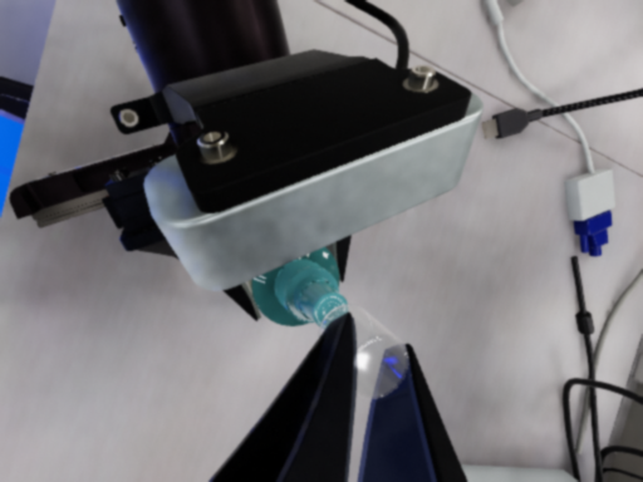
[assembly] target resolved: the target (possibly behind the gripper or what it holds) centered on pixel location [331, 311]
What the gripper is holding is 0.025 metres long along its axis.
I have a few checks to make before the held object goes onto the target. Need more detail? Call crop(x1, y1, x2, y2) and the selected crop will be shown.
crop(300, 260, 430, 390)
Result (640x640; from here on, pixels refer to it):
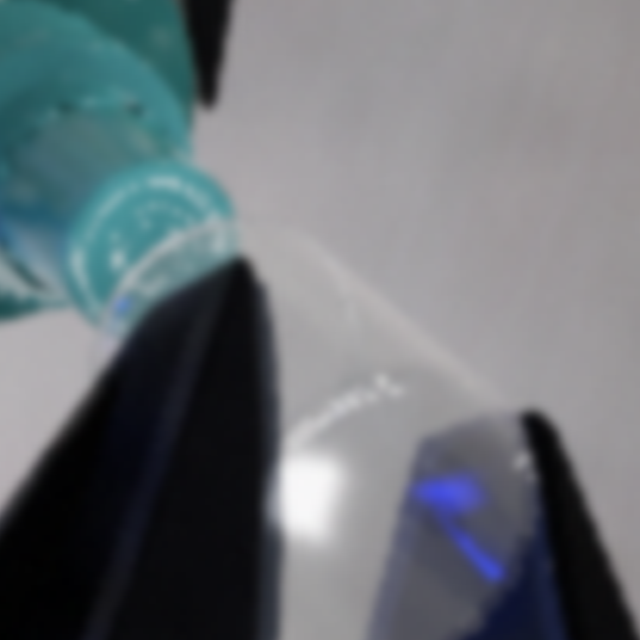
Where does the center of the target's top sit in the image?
(155, 253)
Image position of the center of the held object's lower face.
(226, 357)
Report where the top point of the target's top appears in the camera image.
(156, 160)
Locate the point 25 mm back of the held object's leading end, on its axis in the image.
(391, 527)
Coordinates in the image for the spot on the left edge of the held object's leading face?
(87, 374)
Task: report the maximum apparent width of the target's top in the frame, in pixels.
191 px
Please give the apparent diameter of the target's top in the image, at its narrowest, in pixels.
169 px
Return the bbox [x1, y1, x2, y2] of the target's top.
[64, 162, 243, 344]
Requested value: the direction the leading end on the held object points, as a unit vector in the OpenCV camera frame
[-0.30, -0.13, 0.94]
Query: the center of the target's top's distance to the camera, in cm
12.9 cm
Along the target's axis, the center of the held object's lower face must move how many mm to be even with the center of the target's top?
11 mm
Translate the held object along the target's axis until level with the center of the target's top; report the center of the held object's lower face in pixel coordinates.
(170, 303)
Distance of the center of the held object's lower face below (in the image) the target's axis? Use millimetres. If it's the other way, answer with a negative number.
4
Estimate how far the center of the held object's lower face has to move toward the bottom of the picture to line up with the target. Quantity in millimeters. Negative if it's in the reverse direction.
-4
